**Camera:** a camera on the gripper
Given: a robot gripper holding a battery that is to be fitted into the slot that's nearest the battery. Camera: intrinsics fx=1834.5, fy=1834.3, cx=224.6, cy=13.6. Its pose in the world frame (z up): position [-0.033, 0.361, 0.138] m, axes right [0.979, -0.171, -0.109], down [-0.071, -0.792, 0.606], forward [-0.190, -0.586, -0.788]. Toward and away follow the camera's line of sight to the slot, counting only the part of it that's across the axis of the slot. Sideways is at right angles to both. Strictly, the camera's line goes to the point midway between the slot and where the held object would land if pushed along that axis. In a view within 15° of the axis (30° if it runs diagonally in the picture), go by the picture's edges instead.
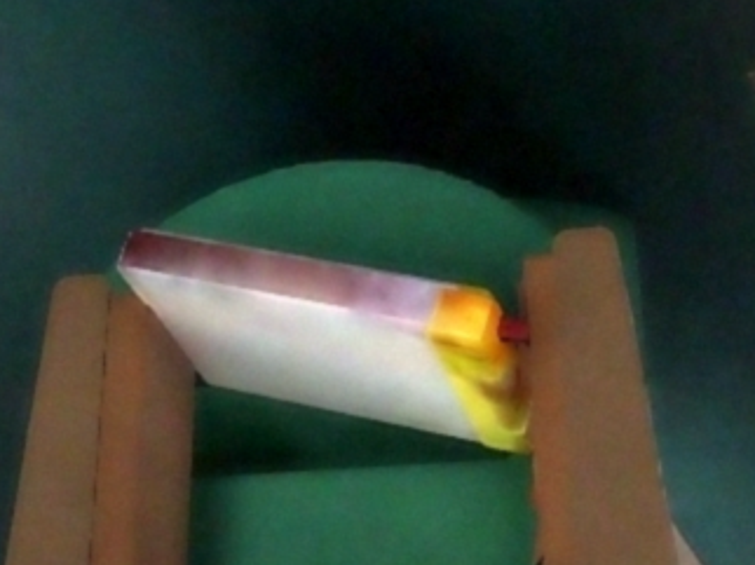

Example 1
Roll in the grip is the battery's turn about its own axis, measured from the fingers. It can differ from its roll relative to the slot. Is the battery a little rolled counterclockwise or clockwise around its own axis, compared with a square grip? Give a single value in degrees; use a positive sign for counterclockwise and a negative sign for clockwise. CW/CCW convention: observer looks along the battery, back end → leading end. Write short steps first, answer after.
Across its leading end, its midline runs from (209, 366) to (542, 435)
Square in the fingers, that would run from (199, 411) to (547, 387)
So it's rolled about 17° clockwise
Answer: -17
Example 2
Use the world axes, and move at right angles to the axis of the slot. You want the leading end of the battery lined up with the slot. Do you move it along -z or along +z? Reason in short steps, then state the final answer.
Move right ≈ -4.3 mm, along [0.91, 0.16, -0.38]
Move to the far side ≈ 0.2 mm, along [-0.41, 0.23, -0.88]
z: -4.3 × -0.38 + 0.2 × -0.88 = 1.5 mm
Answer: +z
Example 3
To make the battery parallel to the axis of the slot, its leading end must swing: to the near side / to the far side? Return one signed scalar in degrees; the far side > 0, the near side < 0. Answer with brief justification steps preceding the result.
Leading end at (369, 399)
20 mm back along its center line: (310, 274)
If it were straight, that would be at (315, 274)
The difference has a component of 2.7 px to the far side
At about 12.58 px/mm, that's 2.7 / 12.58 = 0.2 mm
Its back end leans asin(0.2 / 20) = 1° that way, so its leading end points to the near side
Answer: 1
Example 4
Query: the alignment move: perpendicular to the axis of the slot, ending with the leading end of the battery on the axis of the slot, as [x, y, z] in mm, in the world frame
[-4.0, -0.6, 1.4]
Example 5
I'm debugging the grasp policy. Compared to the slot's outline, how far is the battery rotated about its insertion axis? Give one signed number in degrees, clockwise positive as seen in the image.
17°
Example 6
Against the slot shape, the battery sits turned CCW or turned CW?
CW
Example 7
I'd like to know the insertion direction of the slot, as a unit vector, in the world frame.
[0.05, -0.96, -0.27]
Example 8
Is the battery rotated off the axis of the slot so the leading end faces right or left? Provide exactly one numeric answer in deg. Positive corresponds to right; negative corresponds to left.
1
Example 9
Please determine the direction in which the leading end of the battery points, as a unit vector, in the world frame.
[0.07, -0.96, -0.27]
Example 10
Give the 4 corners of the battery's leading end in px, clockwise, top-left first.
(218, 343), (549, 410), (536, 461), (201, 389)
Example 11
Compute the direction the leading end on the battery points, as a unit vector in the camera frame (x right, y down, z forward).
[0.26, 0.59, 0.76]
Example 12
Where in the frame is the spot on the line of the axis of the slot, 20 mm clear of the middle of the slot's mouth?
(259, 302)
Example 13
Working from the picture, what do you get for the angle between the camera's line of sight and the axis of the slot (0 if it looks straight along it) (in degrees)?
27
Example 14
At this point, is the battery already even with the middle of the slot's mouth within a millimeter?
yes
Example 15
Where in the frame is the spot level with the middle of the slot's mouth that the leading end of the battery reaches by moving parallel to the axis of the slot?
(370, 402)
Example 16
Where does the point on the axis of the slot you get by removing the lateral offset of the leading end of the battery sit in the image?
(318, 421)
